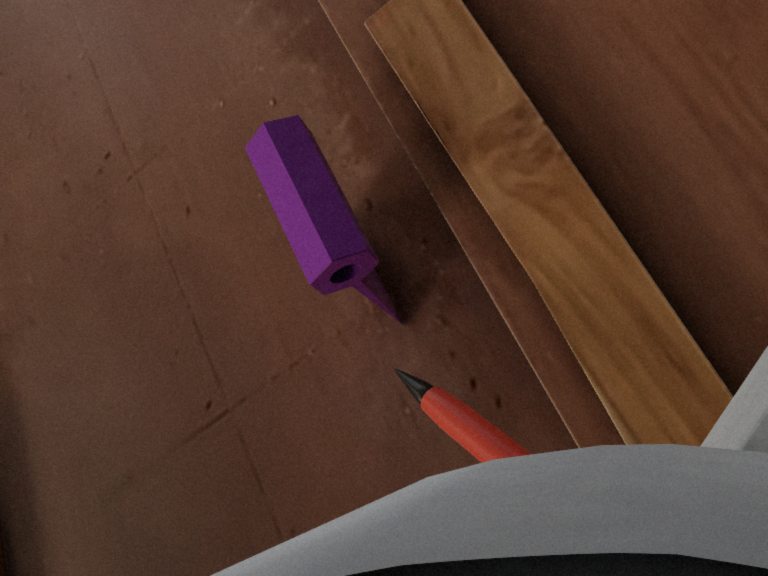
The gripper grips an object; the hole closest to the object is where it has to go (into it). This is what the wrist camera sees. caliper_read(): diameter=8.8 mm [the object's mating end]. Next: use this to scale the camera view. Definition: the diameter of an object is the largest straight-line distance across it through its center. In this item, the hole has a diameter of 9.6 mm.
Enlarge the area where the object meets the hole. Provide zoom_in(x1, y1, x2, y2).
zoom_in(230, 190, 560, 520)
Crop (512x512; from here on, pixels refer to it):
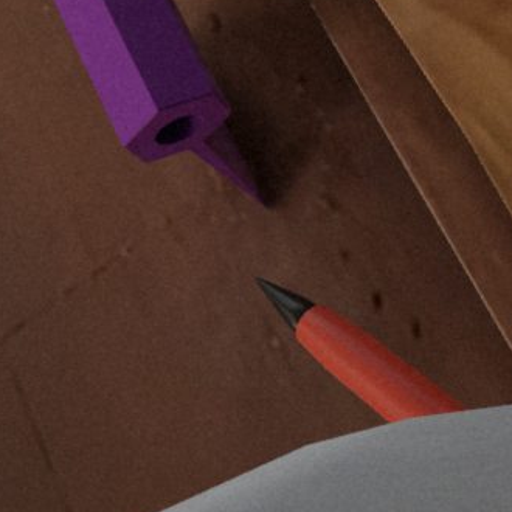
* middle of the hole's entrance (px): [179, 129]
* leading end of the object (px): [256, 278]
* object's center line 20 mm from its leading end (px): [336, 343]
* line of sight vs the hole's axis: 66 degrees
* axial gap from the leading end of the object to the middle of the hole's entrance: 31.7 mm
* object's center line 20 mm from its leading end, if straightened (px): [307, 380]
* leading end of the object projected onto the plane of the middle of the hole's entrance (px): [182, 131]
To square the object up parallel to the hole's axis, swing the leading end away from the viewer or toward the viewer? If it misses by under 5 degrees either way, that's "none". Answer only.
toward
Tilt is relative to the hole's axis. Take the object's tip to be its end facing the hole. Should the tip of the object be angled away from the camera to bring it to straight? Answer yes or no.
no
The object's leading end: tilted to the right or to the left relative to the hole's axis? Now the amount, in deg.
left, 21 degrees
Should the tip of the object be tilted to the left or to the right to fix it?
The tip should be tilted to the right.
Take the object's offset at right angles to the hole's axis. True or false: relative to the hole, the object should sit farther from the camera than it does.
False
